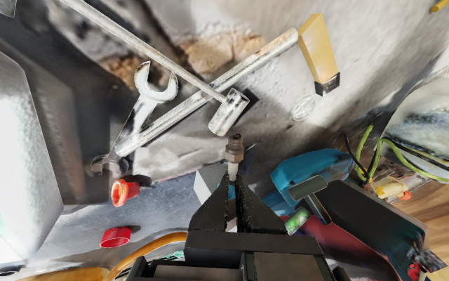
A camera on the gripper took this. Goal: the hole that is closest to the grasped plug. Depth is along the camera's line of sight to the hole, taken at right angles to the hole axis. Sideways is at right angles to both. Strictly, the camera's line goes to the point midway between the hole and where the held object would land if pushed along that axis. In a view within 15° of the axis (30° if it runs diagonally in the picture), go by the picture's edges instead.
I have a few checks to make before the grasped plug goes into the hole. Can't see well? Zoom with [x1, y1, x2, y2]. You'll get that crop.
[180, 120, 290, 230]
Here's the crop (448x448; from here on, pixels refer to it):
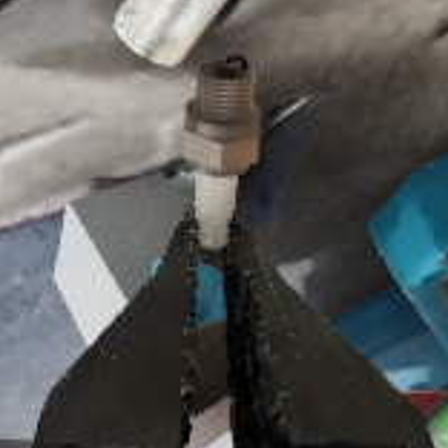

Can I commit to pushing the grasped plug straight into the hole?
Not yet. Swing the grasped plug's back end 14.5° to the right and 9.0° toward the viewer, pivoting on its leading end. Shift the grasped plug 2.0 mm to the left and 4.3 mm away from the viewer. Then slide it straight in.

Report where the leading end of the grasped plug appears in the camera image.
(209, 259)

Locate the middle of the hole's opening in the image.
(189, 289)

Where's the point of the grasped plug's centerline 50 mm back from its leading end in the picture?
(224, 97)

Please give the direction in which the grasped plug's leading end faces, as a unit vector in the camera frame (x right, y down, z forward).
[-0.05, 0.92, 0.39]

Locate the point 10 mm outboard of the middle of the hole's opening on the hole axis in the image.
(197, 270)

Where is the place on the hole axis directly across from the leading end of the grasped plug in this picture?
(208, 244)

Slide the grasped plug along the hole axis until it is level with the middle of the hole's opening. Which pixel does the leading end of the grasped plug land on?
(190, 303)

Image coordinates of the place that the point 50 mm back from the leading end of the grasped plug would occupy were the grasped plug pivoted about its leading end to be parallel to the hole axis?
(267, 128)
